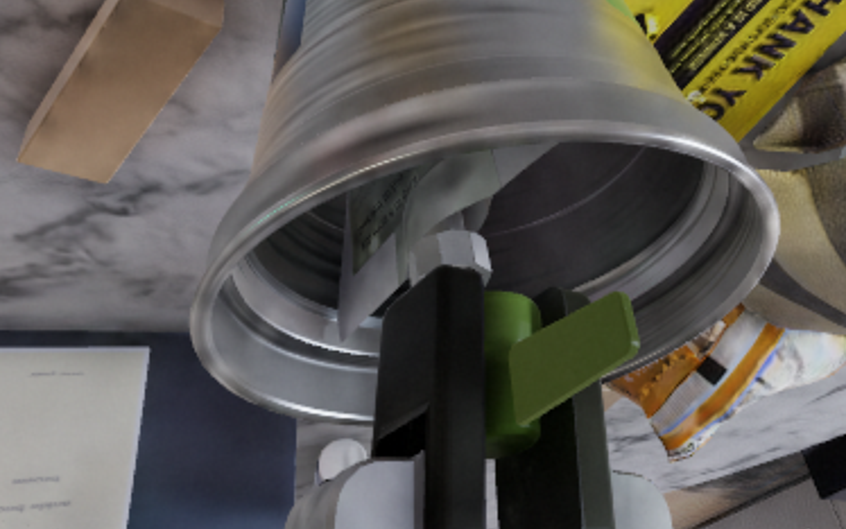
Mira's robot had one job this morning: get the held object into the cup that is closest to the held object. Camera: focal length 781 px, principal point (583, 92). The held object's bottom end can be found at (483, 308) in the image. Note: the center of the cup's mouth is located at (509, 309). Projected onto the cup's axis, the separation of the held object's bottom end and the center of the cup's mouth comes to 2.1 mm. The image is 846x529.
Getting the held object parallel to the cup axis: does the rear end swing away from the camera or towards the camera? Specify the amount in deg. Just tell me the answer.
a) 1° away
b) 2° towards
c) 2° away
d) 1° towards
b

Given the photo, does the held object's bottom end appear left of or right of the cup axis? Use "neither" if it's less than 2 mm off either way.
Left

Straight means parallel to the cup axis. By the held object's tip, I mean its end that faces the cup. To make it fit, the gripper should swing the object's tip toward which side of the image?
Left

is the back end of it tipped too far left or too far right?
left

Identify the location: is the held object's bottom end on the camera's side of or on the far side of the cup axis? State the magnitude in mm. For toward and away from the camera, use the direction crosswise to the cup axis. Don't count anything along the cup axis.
Camera's side, 6.2 mm

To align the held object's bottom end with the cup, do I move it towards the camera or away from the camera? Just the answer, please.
Away

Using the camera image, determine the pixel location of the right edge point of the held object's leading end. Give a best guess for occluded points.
(536, 300)

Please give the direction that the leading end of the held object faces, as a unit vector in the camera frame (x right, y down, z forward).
[-0.17, -0.76, 0.63]

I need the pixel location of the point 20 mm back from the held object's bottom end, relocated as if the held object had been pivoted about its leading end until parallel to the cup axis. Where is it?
(503, 430)

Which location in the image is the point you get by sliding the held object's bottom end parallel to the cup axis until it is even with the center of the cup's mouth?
(481, 297)
